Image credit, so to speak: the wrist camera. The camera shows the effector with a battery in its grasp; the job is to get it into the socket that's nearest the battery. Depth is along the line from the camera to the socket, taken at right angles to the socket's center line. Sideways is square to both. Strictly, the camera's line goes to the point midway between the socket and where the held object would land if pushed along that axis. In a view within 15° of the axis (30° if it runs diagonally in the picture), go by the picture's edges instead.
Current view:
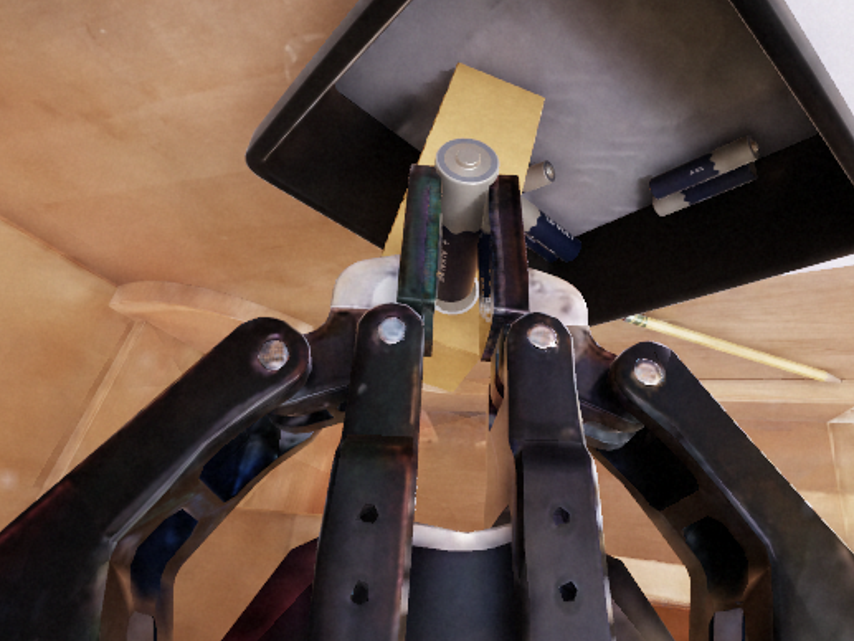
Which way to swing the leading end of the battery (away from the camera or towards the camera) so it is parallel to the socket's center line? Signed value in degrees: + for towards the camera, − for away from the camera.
-1

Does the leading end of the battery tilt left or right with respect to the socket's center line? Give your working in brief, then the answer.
Leading end at (449, 282)
50 mm back along its center line: (468, 157)
If it were straight, that would be at (503, 175)
The difference has a component of 39.5 px left
At about 4.67 px/mm, that's 39.5 / 4.67 = 8.5 mm
Its tail end leans asin(8.5 / 50) = 10° that way, so its leading end points right
Answer: Right
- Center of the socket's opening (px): (449, 286)
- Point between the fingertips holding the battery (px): (462, 198)
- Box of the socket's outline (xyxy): [422, 262, 476, 311]
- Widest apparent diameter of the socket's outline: 56 px
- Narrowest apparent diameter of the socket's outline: 48 px
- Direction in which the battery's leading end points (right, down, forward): [-0.14, 0.54, 0.83]
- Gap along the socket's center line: 2.4 mm
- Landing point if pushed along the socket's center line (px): (447, 286)
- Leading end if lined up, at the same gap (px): (451, 282)
